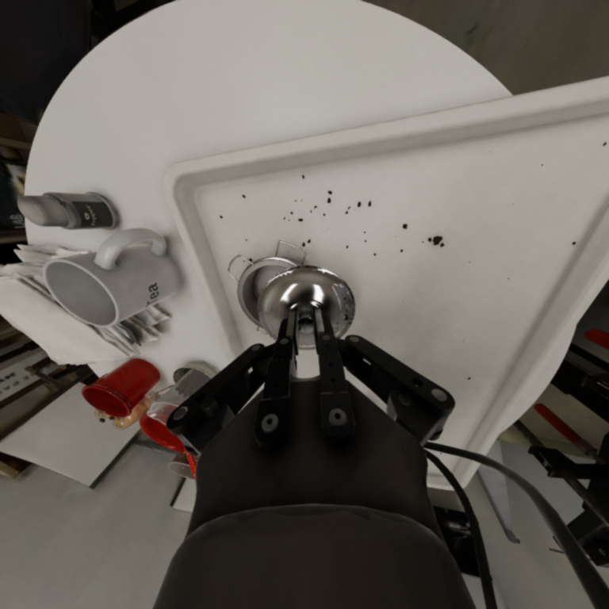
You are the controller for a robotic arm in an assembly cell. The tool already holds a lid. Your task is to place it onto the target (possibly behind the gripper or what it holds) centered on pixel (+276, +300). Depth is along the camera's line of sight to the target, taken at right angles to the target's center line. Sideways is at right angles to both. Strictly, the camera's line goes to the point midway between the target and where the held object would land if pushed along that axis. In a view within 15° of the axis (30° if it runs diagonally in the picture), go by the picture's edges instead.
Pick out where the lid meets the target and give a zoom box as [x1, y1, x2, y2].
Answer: [210, 200, 470, 460]
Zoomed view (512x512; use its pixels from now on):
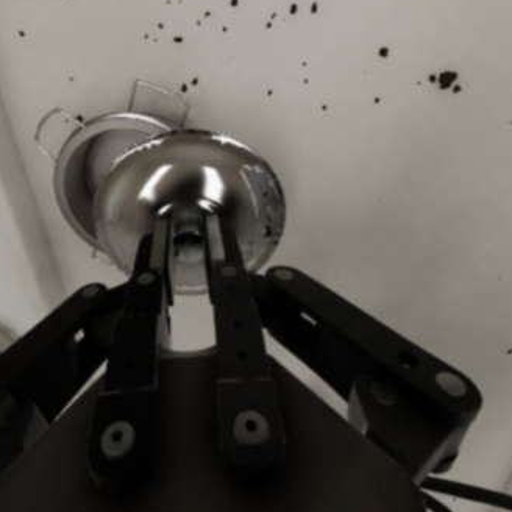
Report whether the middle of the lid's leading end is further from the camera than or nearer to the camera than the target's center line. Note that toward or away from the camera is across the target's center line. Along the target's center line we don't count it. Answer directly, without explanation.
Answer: nearer
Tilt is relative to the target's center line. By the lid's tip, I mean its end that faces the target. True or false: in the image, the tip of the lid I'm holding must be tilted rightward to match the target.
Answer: True
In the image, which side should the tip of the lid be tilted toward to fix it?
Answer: Right
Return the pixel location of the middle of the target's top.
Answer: (129, 197)
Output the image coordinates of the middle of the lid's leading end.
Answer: (189, 222)
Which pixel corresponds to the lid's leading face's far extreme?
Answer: (154, 289)
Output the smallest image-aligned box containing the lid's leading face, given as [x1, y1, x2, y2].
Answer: [93, 128, 285, 294]
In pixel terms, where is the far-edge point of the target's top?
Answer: (106, 255)
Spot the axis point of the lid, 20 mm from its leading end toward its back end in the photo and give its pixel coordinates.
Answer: (189, 245)
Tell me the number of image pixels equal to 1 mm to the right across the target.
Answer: 1.6
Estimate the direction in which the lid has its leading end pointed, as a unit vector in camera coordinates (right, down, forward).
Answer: [0.00, -0.48, 0.88]
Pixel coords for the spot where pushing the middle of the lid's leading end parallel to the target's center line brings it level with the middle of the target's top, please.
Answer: (196, 193)
